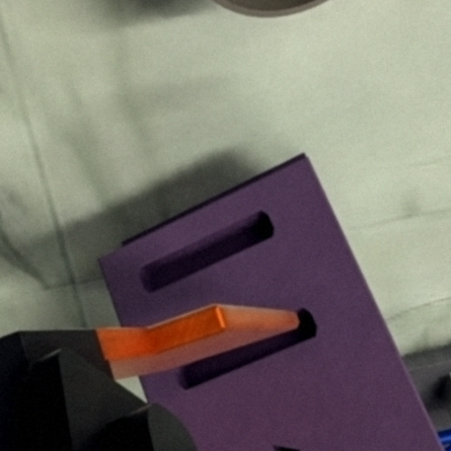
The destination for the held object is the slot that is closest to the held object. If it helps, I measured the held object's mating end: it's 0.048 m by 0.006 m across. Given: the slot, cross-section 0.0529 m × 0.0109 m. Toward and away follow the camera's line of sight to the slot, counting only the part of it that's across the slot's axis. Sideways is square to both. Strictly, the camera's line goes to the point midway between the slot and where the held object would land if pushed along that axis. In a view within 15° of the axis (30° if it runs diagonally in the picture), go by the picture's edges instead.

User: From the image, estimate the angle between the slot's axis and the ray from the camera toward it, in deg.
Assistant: 15
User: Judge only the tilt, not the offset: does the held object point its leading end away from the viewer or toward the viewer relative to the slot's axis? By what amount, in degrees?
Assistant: 5° away
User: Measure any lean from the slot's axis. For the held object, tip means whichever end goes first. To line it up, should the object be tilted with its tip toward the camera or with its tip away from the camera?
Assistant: Tilt it 5° with its tip toward the camera.
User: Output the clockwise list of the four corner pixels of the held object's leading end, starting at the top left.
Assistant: [160, 354], [295, 308], [301, 326], [165, 370]
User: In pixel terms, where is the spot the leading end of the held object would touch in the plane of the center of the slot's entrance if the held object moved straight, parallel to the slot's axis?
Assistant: [242, 348]
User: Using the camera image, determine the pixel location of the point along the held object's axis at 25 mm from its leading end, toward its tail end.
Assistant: [208, 342]
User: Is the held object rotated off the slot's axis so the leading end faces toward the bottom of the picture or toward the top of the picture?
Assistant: up
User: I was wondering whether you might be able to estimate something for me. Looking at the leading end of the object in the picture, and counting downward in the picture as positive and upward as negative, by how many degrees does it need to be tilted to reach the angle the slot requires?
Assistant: +8°
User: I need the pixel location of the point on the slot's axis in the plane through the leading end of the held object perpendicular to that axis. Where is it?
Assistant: [229, 341]
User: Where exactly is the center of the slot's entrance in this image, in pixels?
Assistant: [243, 349]
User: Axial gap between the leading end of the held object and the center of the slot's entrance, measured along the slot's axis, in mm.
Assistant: 20.0 mm
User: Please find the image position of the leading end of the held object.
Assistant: [228, 340]
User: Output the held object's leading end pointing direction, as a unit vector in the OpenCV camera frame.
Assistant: [0.36, 0.01, 0.93]
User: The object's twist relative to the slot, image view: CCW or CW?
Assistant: CW
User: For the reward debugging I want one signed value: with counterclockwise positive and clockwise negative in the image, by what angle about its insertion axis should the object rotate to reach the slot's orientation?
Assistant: 5°
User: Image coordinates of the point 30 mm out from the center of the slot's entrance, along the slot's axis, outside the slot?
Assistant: [221, 337]
